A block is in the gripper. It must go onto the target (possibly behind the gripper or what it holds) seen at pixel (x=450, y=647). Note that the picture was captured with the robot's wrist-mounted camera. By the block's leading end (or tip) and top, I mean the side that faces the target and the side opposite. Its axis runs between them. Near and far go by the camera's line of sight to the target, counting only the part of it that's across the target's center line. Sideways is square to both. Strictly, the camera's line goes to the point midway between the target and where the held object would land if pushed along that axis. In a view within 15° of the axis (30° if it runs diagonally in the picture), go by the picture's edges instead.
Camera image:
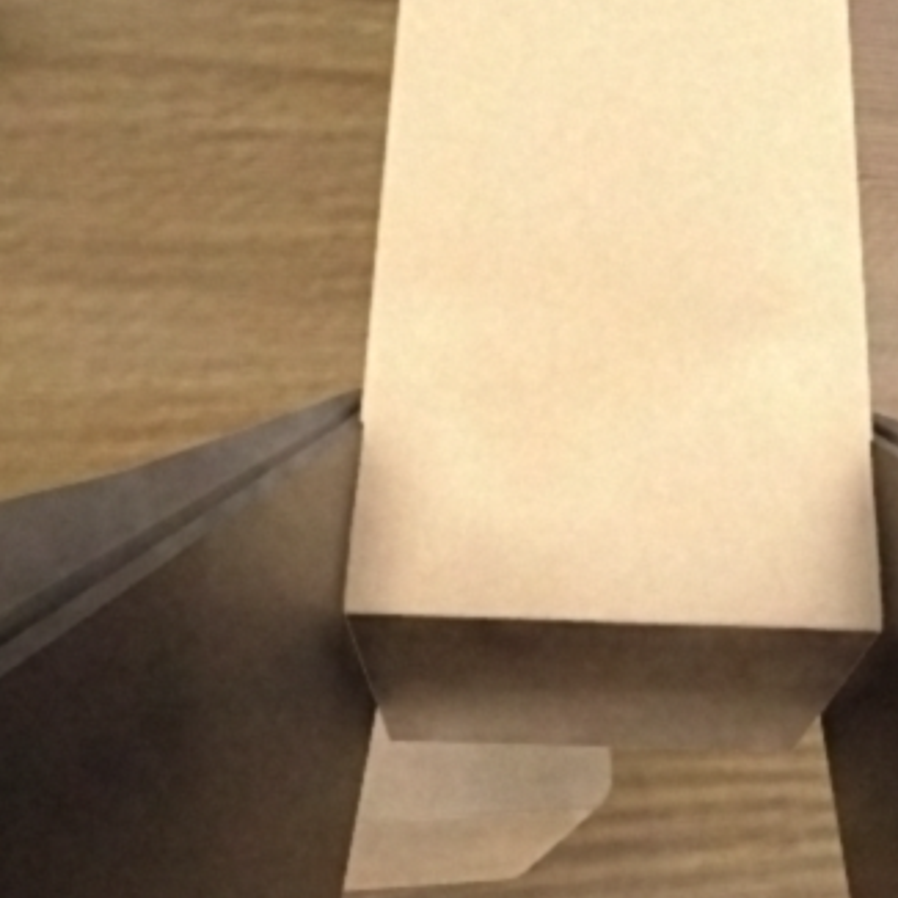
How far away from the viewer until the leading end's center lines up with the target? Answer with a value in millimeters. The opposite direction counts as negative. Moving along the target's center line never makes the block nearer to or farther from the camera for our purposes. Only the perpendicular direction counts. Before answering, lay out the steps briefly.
Leading end at x=601, y=365, target at x=450, y=647
Gap along the axis ≈ 26.3 mm
Pushed straight on, it lands at x=520, y=505
Its miss has a component of 157.6 px away from the viewer
Scale that way ≈ 9.78 px/mm
Offset = 157.6 / 9.78 = 16.1 mm
Answer: -16.1
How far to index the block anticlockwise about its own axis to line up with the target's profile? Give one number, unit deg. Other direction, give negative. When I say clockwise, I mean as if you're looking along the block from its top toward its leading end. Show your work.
Across its leading end, its midline runs from x=418, y=357 to x=781, y=373
Matched to the target, that would run from x=418, y=377 to x=779, y=353
So it's rolled about 7° clockwise
Answer: 7
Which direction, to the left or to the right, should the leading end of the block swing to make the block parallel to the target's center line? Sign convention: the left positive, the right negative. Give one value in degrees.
11
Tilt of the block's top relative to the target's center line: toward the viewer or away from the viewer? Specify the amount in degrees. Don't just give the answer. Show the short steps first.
Leading end at x=601, y=365
20 mm back along its center line: x=615, y=224
If it were straight, that would be at x=687, y=215
The difference has a component of 37.3 px toward the viewer
At about 11.24 px/mm, that's 37.3 / 11.24 = 3.3 mm
Its top leans asin(3.3 / 20) = 9° that way, so its leading end points away from the viewer
Answer: 9° toward
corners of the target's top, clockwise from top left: x=284, y=488, x=583, y=497, x=620, y=810, x=292, y=825
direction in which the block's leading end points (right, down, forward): [-0.07, 0.39, 0.92]
